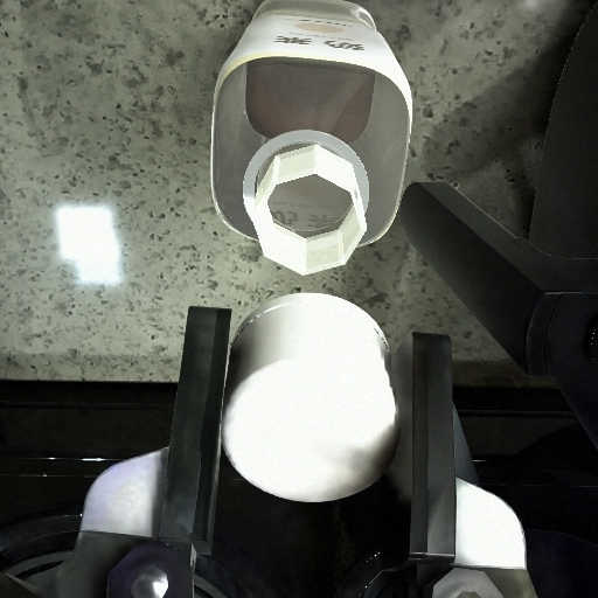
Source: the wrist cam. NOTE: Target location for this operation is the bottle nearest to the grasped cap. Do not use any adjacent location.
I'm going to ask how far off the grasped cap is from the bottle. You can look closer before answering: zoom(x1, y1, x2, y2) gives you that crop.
zoom(90, 70, 460, 440)
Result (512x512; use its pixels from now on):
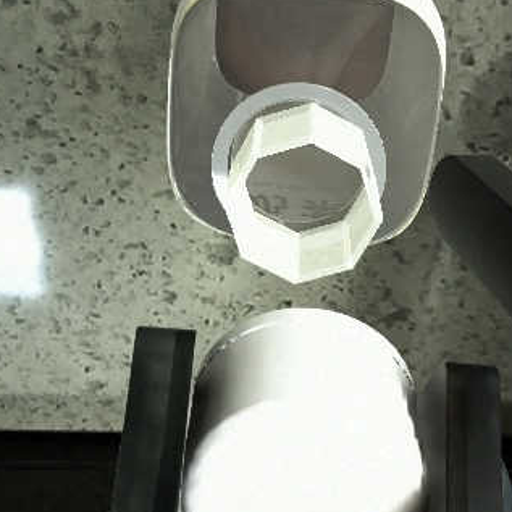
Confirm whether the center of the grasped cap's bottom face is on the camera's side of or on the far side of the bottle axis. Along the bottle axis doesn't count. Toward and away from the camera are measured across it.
Far side
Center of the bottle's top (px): x=304, y=212
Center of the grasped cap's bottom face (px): x=304, y=403
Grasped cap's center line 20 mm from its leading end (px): x=305, y=494
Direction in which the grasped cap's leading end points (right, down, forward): [0.01, -0.48, 0.88]
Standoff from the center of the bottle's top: 35 mm
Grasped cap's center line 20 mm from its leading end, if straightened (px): x=305, y=492
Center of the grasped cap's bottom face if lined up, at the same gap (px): x=306, y=311
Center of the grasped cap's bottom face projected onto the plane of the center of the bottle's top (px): x=302, y=291
